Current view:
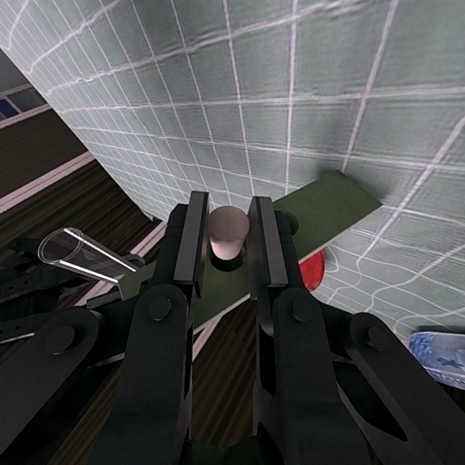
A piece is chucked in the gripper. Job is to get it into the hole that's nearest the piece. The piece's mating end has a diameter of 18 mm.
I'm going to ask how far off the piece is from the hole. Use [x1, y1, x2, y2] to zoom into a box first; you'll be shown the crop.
[180, 210, 280, 310]
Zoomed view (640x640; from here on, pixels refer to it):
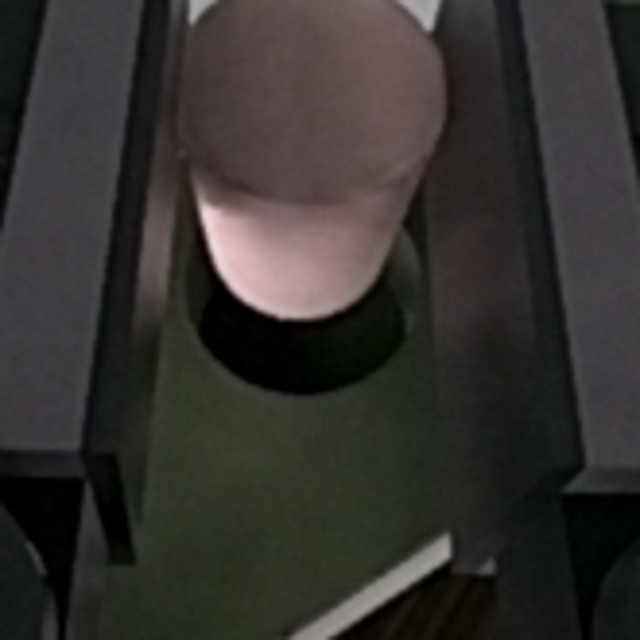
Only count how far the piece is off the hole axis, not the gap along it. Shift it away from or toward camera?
Toward
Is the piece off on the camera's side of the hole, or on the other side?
the other side
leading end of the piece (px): (299, 237)
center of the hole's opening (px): (302, 278)
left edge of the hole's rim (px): (184, 280)
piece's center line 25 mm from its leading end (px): (308, 91)
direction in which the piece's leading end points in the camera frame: [-0.06, 0.49, 0.87]
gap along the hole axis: 0.0053 m
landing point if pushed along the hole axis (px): (299, 260)
